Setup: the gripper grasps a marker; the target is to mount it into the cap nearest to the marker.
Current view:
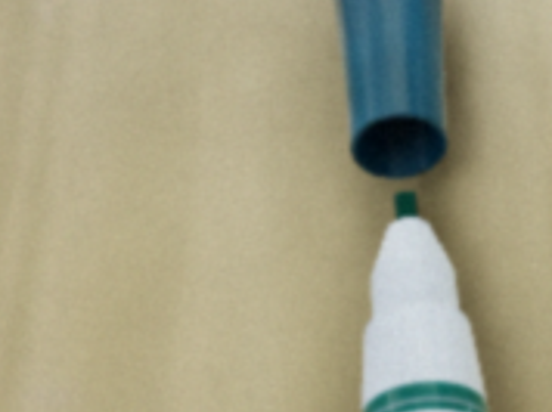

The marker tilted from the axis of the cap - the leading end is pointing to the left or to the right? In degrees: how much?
0 deg
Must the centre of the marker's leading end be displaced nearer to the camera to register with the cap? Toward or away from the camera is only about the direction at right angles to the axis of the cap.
yes
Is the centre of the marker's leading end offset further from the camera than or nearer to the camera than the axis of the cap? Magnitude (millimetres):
further, 2 mm
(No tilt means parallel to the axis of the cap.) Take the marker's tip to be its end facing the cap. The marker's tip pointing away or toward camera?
away
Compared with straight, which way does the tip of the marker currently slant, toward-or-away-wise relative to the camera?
Away from the camera
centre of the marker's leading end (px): (405, 192)
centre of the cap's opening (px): (399, 147)
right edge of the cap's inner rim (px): (443, 143)
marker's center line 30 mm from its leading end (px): (420, 369)
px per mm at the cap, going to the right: 6.8
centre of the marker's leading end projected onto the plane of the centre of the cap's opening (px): (402, 156)
